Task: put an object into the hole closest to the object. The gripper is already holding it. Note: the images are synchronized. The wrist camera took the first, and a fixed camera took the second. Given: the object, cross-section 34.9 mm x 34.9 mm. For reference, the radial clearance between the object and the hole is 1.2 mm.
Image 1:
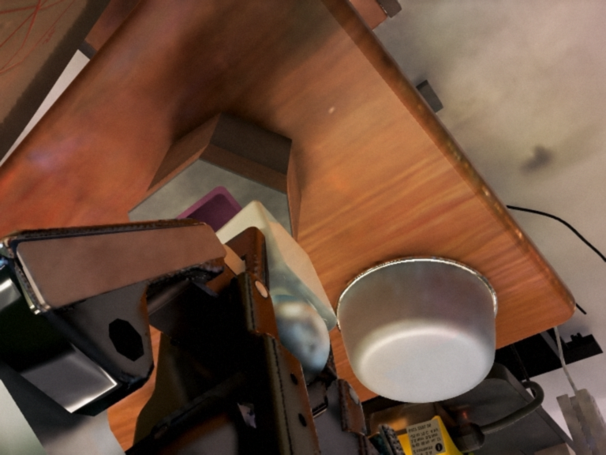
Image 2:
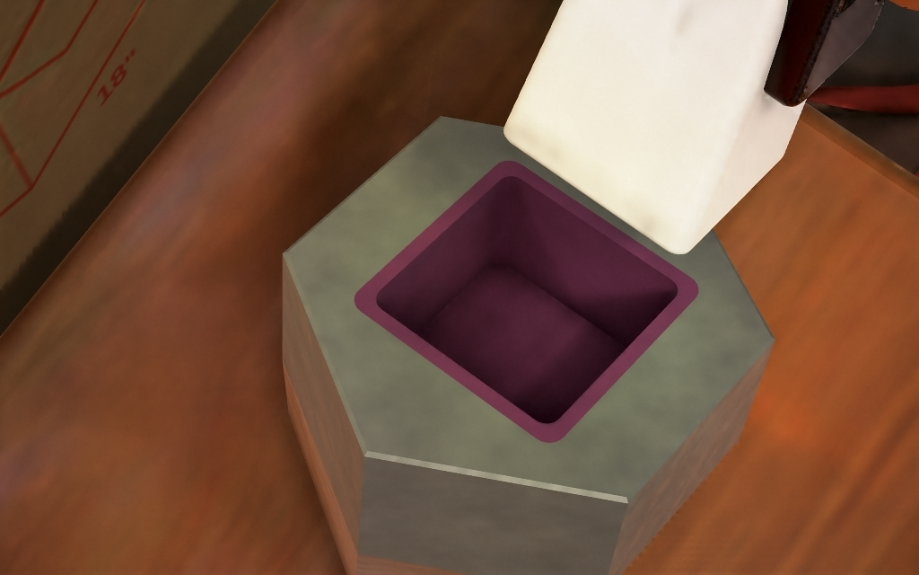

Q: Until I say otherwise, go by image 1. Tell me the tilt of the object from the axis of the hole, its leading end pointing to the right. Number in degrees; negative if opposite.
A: -9

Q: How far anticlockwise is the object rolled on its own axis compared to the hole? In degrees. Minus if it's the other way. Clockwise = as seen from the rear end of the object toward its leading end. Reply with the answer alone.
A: 2

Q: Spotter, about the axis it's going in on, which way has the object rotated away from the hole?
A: Counterclockwise

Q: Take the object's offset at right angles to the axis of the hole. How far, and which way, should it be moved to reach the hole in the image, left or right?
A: 15.8 mm left

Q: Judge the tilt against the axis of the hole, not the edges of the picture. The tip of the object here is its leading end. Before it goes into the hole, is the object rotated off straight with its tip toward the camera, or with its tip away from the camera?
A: It's rotated with its tip away from the camera.

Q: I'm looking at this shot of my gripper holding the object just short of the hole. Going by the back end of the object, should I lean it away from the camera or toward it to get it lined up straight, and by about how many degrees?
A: Away from the camera, 6°

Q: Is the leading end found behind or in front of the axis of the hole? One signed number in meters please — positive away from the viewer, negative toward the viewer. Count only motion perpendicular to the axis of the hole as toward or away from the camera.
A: -0.0109

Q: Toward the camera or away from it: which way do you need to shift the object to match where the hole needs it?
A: Away
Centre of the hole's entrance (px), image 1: (215, 246)
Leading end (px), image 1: (251, 256)
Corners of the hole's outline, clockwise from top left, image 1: (157, 239), (220, 191), (272, 253), (210, 296)
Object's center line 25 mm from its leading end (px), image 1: (260, 280)
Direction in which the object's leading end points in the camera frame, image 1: [-0.23, -0.30, 0.93]
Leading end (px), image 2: (644, 146)
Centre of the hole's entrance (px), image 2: (528, 294)
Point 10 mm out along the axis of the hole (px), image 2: (534, 257)
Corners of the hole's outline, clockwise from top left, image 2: (369, 300), (509, 171), (684, 288), (548, 429)
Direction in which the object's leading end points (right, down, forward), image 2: [-0.24, 0.65, 0.72]
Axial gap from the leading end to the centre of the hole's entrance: 0.0260 m
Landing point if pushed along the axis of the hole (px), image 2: (620, 247)
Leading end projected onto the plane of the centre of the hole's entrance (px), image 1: (254, 232)

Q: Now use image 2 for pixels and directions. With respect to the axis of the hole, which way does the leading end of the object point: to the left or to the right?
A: Left

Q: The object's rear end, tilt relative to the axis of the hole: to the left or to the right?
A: Right
